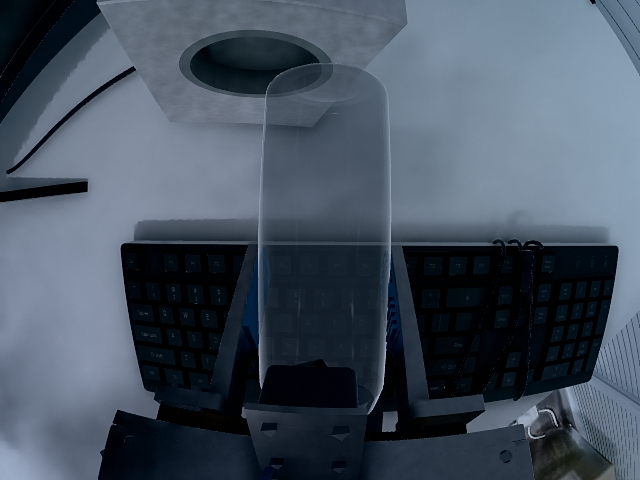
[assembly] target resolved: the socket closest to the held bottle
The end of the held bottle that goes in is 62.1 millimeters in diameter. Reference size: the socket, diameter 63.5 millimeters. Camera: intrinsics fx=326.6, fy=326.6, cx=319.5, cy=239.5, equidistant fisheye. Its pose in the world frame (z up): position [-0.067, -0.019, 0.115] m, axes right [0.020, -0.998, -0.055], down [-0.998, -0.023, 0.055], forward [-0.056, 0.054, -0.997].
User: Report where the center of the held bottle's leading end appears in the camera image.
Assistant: (327, 88)
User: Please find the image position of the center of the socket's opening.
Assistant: (255, 70)
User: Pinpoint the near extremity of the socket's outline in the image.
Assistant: (248, 36)
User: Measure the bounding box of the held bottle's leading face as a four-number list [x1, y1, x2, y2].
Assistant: [271, 60, 382, 109]
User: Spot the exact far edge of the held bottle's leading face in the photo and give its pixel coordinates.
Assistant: (321, 108)
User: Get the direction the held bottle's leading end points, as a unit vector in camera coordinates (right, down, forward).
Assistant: [0.02, -1.00, -0.01]
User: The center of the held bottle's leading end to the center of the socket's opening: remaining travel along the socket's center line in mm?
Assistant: 3.3 mm
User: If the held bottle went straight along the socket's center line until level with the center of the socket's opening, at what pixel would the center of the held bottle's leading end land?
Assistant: (327, 82)
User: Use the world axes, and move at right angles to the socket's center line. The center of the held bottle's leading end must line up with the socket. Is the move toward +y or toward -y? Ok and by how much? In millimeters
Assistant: 33.6 mm +y
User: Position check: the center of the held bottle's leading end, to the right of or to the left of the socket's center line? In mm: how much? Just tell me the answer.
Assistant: 35.9 mm right
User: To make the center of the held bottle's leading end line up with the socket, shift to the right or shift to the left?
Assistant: Left
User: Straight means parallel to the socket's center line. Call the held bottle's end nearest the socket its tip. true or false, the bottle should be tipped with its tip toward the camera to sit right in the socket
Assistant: true
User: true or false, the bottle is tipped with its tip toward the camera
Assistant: false
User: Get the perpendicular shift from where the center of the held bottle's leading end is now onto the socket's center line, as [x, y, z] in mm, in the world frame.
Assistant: [0.0, 33.6, 17.4]
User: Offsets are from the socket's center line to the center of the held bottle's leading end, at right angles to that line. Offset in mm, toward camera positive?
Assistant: -12.1 mm
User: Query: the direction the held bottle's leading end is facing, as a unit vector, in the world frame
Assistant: [1.00, 0.00, -0.05]
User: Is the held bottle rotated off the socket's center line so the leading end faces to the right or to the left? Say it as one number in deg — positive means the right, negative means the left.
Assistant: 0
